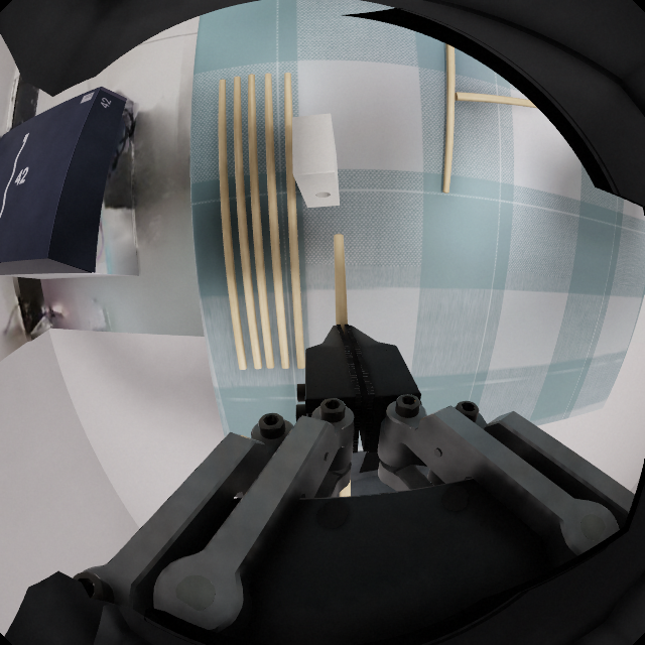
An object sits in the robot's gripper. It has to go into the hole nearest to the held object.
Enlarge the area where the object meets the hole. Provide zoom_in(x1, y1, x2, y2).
zoom_in(270, 160, 420, 310)
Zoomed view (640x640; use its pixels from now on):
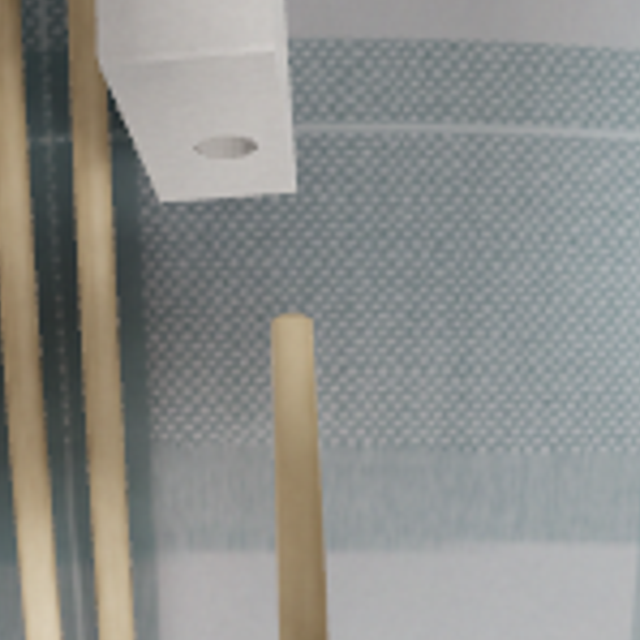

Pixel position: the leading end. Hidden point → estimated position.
(291,315)

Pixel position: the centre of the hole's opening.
(226,147)

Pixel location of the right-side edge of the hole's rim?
(257,146)

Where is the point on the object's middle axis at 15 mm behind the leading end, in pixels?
(297,462)

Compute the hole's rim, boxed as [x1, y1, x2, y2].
[195, 135, 257, 159]

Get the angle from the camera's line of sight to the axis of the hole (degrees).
67

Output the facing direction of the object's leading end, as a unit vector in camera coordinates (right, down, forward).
[-0.03, -1.00, -0.04]

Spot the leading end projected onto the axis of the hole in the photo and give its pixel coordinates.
(234,318)

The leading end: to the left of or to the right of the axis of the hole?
Right

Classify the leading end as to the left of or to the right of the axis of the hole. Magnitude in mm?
5.7 mm right

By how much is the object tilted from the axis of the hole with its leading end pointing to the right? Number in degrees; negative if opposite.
1
